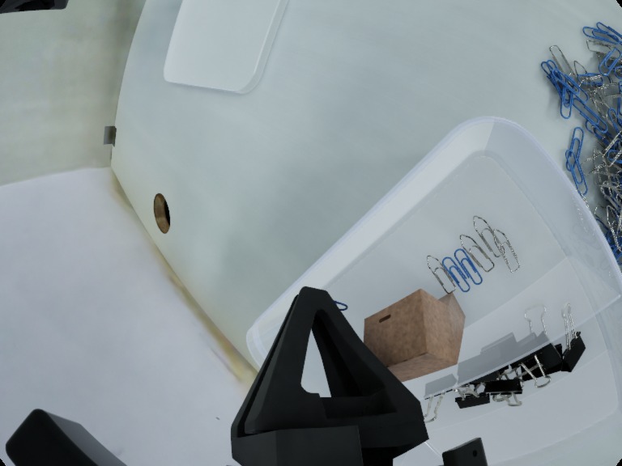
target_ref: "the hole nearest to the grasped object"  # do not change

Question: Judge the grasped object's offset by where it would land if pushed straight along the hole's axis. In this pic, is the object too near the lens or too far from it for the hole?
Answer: Too far
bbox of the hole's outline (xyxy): [379, 314, 390, 322]
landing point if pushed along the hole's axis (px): (372, 321)
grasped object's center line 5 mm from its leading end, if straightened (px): (340, 305)
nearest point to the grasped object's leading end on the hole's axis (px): (358, 305)
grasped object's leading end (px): (347, 308)
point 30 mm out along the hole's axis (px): (344, 298)
